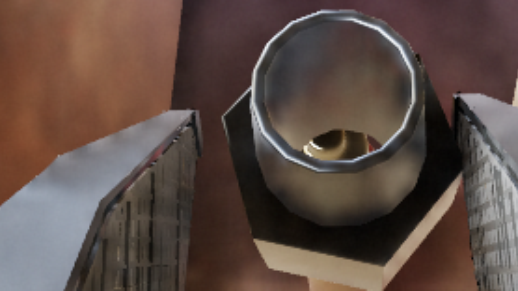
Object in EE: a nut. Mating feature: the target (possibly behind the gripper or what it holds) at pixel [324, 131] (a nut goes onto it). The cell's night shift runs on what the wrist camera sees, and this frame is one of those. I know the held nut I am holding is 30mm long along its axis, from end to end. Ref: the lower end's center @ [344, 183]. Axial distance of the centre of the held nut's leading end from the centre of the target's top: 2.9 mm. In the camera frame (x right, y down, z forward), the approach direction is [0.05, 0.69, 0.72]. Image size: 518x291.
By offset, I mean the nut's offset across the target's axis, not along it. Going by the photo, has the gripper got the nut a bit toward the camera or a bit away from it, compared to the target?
A bit toward the camera, 8.9 mm.
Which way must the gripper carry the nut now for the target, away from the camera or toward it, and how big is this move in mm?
Away from the camera, 8.9 mm.
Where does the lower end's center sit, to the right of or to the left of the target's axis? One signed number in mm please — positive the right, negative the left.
+1.7
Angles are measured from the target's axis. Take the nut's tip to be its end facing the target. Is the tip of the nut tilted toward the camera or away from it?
away
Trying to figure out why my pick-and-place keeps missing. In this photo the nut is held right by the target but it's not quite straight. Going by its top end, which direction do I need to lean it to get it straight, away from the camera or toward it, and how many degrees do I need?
Away from the camera, 13°
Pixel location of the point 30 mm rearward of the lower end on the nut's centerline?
[337, 85]
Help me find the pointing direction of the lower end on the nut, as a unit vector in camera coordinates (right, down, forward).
[0.03, 0.52, 0.85]
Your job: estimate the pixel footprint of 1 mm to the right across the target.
7.9
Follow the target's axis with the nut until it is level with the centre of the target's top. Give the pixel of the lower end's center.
[344, 195]
